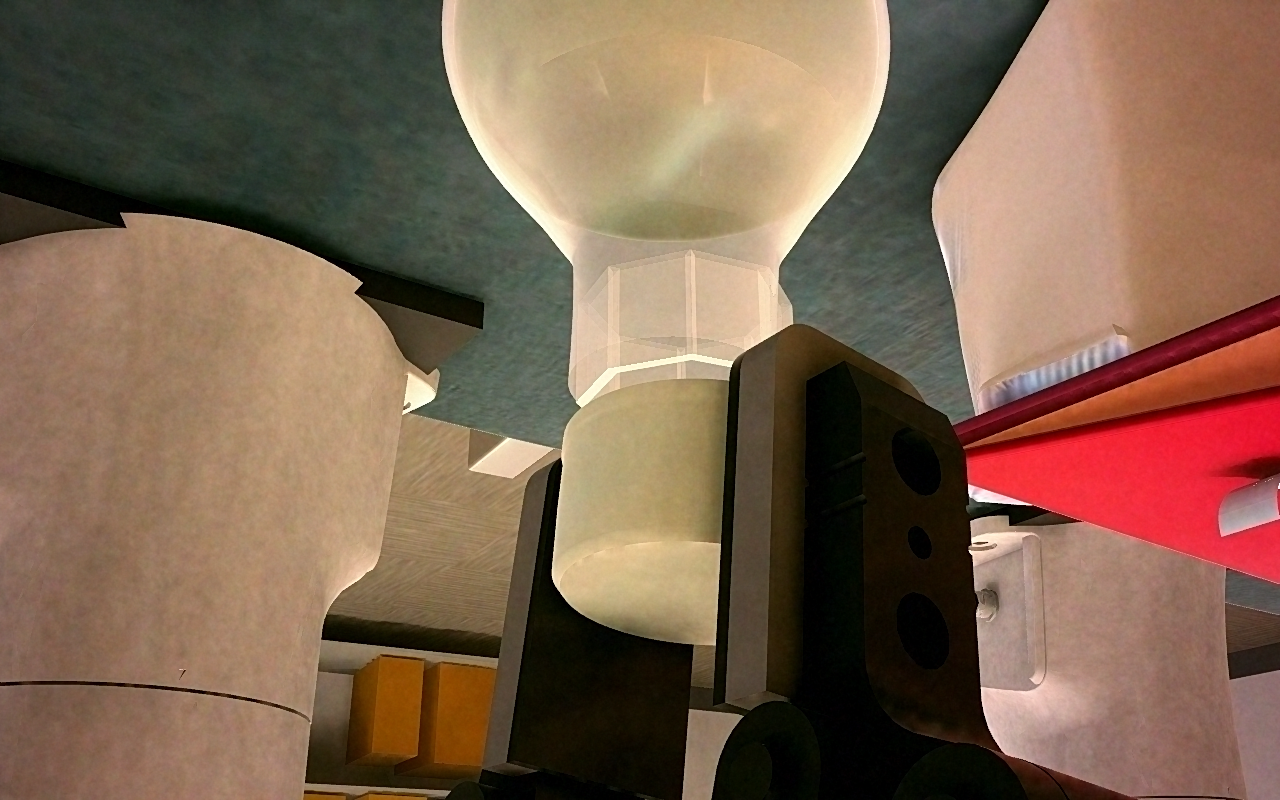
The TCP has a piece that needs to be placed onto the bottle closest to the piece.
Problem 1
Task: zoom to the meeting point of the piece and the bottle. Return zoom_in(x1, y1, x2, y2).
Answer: zoom_in(530, 260, 1060, 790)
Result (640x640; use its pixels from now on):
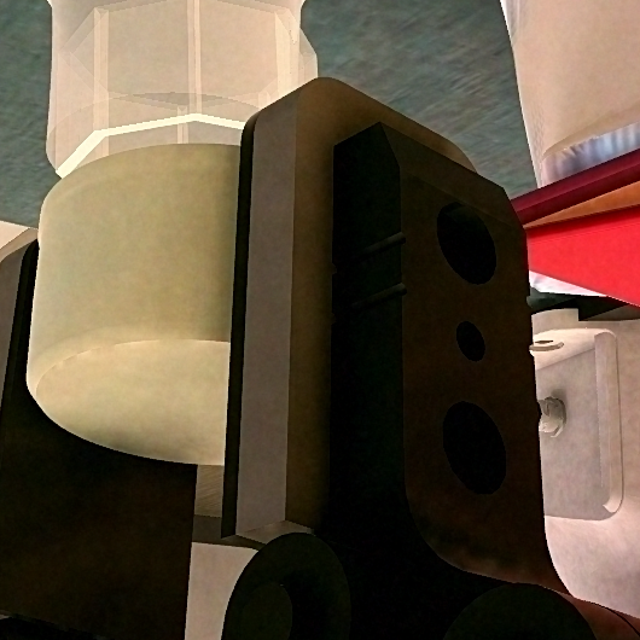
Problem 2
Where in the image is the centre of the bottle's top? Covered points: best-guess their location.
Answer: (189, 172)
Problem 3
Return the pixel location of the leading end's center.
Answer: (212, 233)
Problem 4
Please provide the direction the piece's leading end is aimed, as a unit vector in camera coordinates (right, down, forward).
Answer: [0.08, -0.86, 0.50]
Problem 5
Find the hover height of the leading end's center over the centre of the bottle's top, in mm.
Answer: 9.2
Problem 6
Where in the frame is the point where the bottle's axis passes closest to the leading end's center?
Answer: (191, 260)
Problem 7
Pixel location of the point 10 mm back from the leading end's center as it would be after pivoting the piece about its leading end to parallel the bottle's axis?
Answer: (214, 338)
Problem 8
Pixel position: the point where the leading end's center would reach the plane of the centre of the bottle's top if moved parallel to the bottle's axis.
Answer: (209, 143)
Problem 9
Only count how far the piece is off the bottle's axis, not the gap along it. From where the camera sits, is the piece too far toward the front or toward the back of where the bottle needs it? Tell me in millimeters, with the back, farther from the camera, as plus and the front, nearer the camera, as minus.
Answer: -6.8 mm
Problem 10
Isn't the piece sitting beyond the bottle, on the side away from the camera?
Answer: No
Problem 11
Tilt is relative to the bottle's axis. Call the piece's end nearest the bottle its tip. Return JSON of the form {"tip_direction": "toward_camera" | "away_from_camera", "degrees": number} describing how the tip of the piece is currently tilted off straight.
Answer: {"tip_direction": "away_from_camera", "degrees": 7}
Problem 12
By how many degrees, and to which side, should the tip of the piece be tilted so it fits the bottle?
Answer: 4° to the left
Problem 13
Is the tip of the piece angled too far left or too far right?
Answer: Too far right
